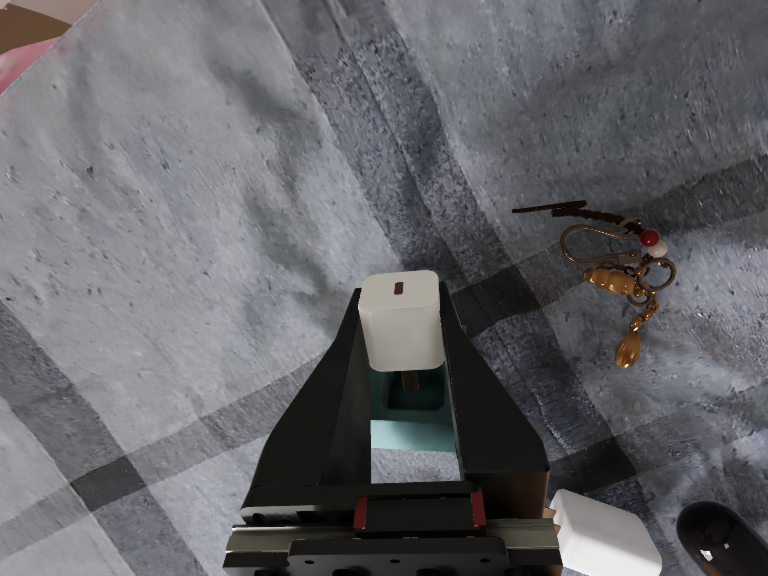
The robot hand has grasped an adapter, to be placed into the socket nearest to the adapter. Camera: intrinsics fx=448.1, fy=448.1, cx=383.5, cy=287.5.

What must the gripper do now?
Tilt the adapter's tail end 14° to the near side, pivoting on its leading end. Roll it 4° clockwise, as seen from its tail end. Move the adapter 8 mm to the far side. Then guide it straight in.
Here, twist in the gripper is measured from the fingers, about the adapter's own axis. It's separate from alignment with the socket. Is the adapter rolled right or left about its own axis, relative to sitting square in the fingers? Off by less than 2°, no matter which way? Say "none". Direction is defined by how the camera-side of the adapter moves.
none
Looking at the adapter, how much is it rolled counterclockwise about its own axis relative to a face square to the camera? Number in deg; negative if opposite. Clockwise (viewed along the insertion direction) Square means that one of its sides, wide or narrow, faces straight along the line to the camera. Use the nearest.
-7
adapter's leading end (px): (411, 378)
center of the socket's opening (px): (413, 384)
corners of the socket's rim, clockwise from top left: (386, 361), (445, 362), (443, 411), (379, 408)
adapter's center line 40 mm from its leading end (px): (400, 299)
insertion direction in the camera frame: [0.14, 0.70, 0.70]
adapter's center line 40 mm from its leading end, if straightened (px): (401, 316)
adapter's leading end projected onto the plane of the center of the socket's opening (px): (415, 400)
